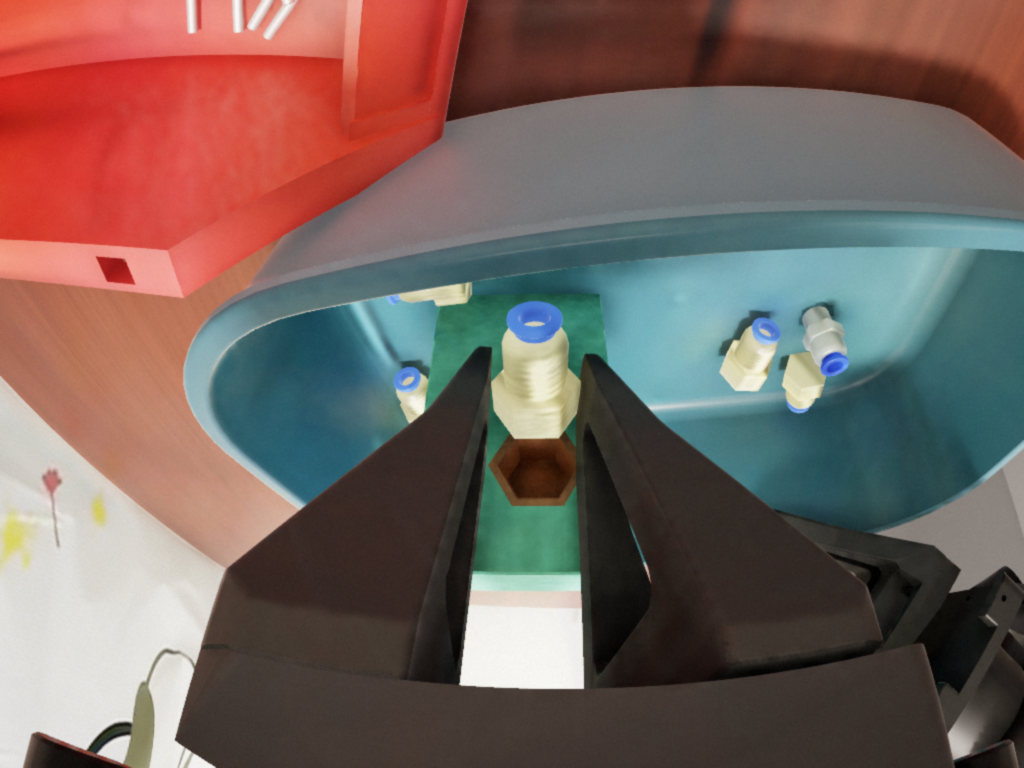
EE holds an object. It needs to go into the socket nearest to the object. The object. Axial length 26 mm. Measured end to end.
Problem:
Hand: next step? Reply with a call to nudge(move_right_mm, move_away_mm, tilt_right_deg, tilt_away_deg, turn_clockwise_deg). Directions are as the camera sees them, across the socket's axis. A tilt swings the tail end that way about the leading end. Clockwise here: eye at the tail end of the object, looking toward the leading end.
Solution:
nudge(0.2, -3.7, 0, -13, 0)

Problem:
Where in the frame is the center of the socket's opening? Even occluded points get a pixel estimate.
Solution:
[537, 465]

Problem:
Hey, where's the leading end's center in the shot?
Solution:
[536, 411]

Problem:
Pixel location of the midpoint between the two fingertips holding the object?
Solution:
[535, 373]

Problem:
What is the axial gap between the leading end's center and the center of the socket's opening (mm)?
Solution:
20

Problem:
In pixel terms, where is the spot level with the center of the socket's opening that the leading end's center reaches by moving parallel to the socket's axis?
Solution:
[536, 452]

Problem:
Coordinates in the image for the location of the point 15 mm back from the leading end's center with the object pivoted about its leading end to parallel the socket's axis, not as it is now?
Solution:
[536, 372]
